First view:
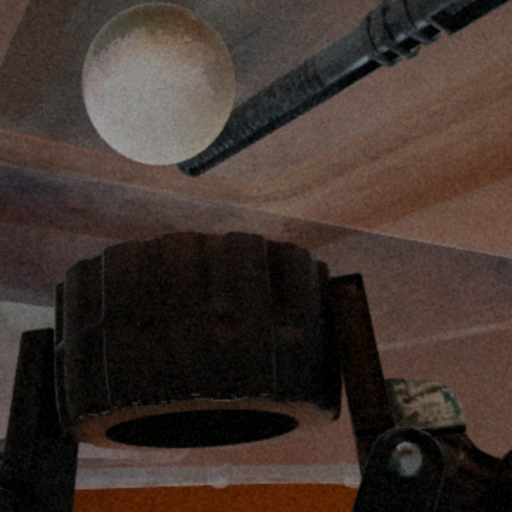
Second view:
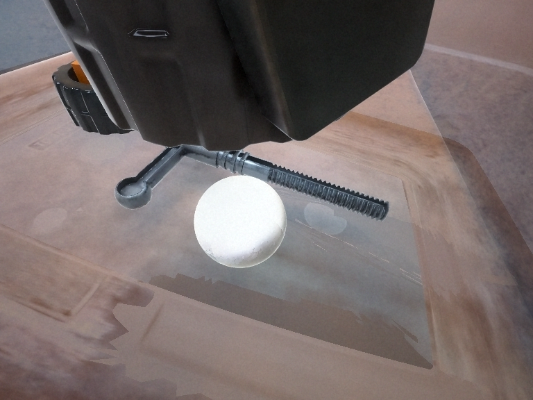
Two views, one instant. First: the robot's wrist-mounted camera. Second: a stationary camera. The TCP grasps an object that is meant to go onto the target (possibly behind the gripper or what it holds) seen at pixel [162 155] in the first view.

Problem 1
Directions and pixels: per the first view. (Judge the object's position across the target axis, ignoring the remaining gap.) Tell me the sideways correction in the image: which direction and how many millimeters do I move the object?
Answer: Left, 5.6 mm

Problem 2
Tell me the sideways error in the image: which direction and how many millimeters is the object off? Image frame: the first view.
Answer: Right, 5.6 mm

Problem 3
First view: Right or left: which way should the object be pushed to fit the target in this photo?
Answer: It should be pushed to the left.

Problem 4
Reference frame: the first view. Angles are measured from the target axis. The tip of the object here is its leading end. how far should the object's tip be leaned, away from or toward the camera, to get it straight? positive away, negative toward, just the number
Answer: -6.4°

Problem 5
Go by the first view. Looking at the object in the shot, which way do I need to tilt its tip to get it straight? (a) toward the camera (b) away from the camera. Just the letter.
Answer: a
